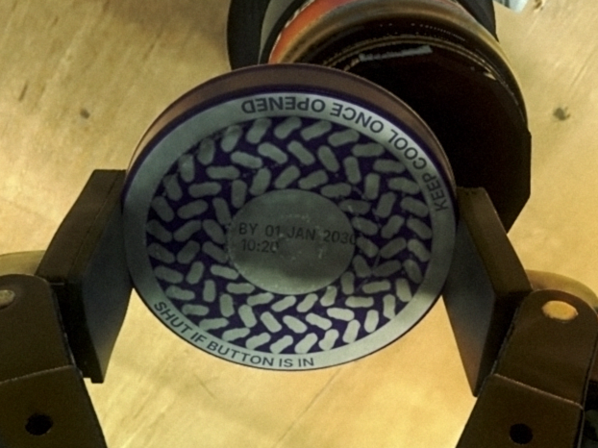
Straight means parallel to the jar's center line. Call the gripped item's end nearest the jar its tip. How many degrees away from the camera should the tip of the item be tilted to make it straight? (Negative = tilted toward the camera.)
4.6°
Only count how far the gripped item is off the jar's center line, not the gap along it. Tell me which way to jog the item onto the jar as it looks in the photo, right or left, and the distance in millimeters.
Right, 25.1 millimeters
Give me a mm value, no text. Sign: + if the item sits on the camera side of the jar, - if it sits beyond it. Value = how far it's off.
4.2
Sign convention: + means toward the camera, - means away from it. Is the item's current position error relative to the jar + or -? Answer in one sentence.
The error is +.
